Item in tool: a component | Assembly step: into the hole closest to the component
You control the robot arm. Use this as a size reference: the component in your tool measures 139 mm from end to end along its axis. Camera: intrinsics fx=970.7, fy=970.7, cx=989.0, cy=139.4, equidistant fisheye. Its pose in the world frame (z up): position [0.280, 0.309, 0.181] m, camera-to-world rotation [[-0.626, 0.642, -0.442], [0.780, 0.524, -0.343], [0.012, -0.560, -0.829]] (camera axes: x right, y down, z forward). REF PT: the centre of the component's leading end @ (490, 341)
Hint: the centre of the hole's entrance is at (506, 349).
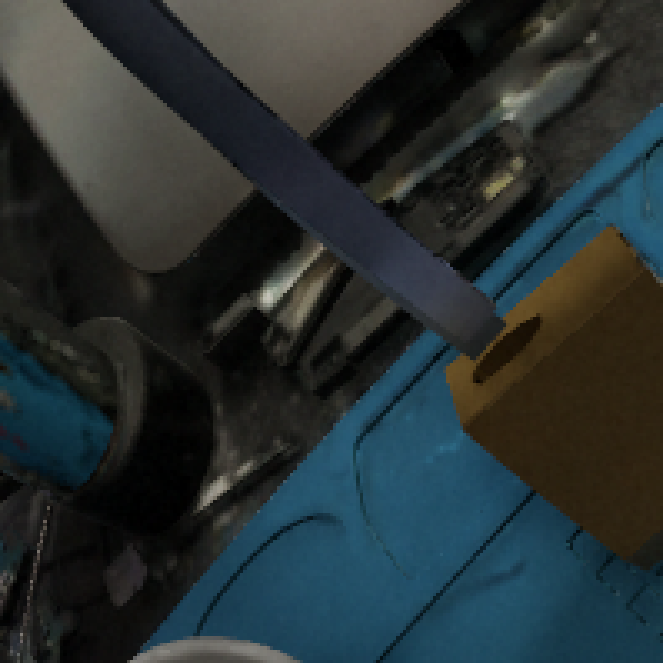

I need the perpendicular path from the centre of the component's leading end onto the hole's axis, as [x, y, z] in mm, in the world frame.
[-1.1, 2.2, 1.2]
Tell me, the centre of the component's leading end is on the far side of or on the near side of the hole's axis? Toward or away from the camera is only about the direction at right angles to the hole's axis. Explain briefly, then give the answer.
Leading end at (490, 341), hole at (506, 349)
Gap along the axis ≈ 1.5 mm
Pushed straight in, it lands at (496, 347)
Its miss has a component of 8.3 px to the far side
Scale that way ≈ 3.19 px/mm
Offset = 8.3 / 3.19 = 2.6 mm
Final answer: Far side
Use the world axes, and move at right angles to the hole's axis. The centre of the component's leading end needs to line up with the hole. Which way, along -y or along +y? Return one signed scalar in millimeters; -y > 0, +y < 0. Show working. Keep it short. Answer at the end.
Move toward the bottom of the picture ≈ -0.9 mm, along [1.00, 0.08, 0.01]
Move to the far side ≈ -2.6 mm, along [0.07, -0.88, -0.47]
y: -0.9 × 0.08 + -2.6 × -0.88 = 2.2 mm
Final answer: -2.2
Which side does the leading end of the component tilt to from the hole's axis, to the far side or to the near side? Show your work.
If it were straight, the component would be seen about 63° from end-on
It's seen about 61° from end-on
Its tail end leans 63 - 61 = 2° to the near side, so its leading end points to the far side
Final answer: Far side
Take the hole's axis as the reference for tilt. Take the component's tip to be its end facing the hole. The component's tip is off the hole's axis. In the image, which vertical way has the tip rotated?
Up
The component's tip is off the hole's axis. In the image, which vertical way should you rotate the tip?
Down
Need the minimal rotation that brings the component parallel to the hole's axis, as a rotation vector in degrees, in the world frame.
[3, -5, -3]
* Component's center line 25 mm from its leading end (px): (366, 238)
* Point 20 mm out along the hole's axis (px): (415, 256)
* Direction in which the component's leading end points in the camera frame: [0.39, 0.64, 0.66]
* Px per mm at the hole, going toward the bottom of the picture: 6.7
